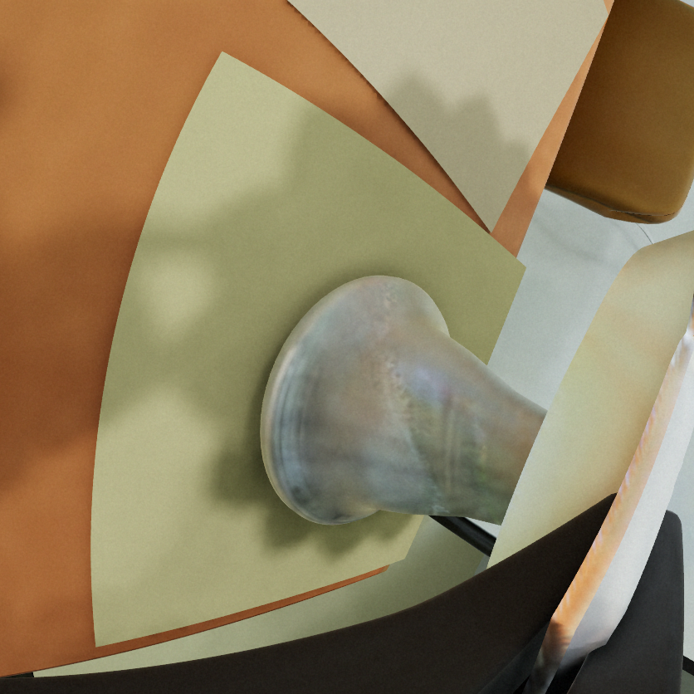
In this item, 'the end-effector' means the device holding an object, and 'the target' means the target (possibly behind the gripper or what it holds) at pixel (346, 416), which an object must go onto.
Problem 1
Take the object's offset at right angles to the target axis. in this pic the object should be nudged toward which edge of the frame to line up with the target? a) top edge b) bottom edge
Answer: b
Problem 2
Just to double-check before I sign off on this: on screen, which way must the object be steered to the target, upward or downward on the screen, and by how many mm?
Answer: Downward, 12.2 mm
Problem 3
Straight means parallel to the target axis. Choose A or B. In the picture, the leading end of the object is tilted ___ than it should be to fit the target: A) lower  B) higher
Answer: A
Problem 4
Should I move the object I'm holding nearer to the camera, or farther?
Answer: I should move it farther.
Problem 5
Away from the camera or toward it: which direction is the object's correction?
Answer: Away from the camera.
